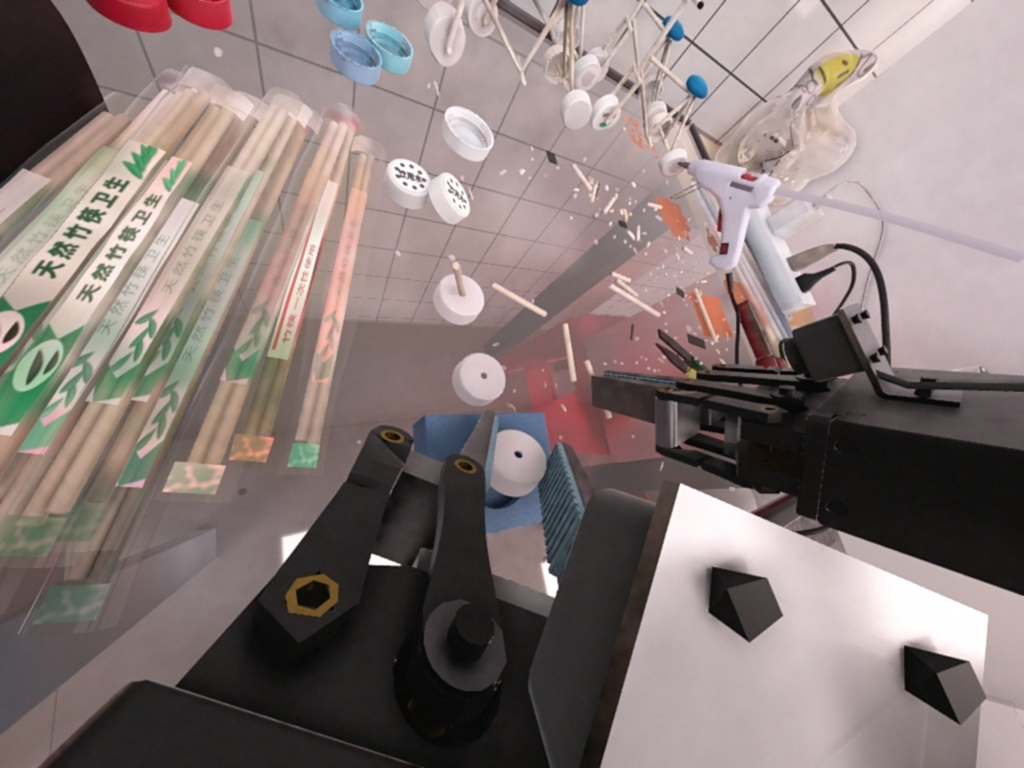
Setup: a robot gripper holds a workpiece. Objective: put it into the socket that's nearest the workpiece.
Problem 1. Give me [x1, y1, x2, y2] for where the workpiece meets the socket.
[420, 420, 550, 550]
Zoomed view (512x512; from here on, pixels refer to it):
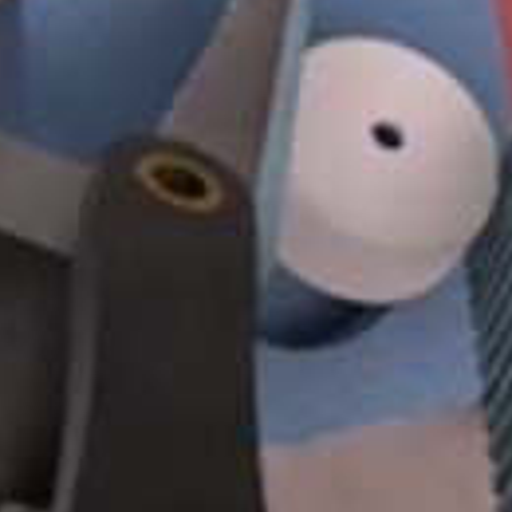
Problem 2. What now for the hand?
Tilt the workpiece's tail end 25° toward the bottom of the picture, pivoting on its leading end. Move the workpiece 3 mm toward the viewer. Then slide it straight in.
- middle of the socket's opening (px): (307, 203)
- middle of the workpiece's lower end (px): (354, 185)
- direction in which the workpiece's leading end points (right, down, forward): [-0.36, 0.69, 0.63]
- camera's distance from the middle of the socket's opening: 17.1 cm
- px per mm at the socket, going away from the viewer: 7.1
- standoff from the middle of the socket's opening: 7 mm
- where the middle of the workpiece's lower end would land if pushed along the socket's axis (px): (329, 191)
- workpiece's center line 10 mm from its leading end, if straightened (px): (395, 176)
